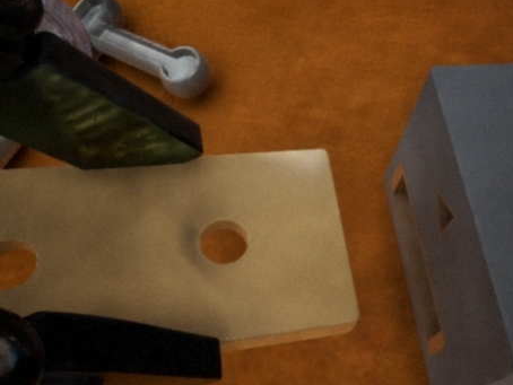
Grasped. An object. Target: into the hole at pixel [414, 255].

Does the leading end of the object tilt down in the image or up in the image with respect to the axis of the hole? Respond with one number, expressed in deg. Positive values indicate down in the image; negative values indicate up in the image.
0

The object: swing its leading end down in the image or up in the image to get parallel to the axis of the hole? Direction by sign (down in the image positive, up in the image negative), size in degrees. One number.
0

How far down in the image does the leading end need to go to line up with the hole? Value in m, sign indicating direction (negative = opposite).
0.0061

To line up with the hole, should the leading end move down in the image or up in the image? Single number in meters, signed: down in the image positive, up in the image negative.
0.0061

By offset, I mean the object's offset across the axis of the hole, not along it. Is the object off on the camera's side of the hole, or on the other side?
the camera's side

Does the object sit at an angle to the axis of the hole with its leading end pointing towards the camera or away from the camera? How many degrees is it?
Away, 1°

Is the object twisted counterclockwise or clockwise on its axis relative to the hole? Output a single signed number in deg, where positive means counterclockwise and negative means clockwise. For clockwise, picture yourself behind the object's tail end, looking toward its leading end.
-1
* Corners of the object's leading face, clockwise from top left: (327, 147), (361, 321), (352, 332), (321, 168)
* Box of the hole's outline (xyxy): [393, 173, 440, 341]
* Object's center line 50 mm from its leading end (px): (89, 264)
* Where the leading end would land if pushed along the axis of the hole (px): (433, 227)
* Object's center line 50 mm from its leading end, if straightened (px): (91, 263)
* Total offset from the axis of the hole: 0.0164 m
